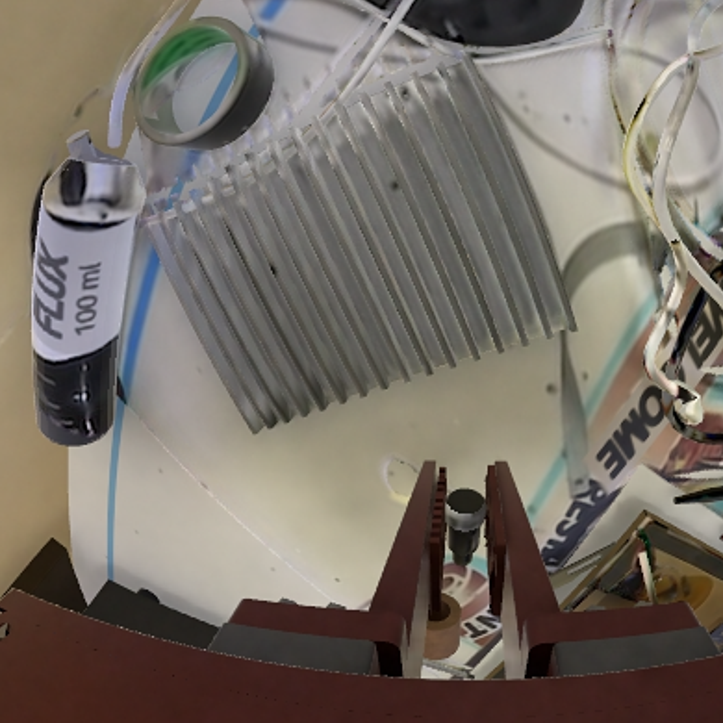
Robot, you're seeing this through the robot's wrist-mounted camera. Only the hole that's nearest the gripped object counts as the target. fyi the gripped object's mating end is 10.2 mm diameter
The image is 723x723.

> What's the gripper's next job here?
Swing the gripped object's tail end 10° away from the viewer, pivoting on its leading end. Move the gripped object 9.4 mm to the left and 11.3 mm away from the viewer. Then push it straight in.
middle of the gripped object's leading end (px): (462, 558)
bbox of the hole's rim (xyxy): [420, 599, 450, 621]
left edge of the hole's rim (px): (420, 610)
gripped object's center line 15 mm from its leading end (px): (463, 529)
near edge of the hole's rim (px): (435, 621)
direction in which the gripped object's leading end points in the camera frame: [0.00, 0.80, 0.60]
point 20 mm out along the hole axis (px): (435, 577)
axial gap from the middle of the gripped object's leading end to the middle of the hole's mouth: 41.4 mm
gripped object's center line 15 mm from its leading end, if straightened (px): (464, 523)
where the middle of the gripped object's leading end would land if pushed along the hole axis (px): (458, 632)
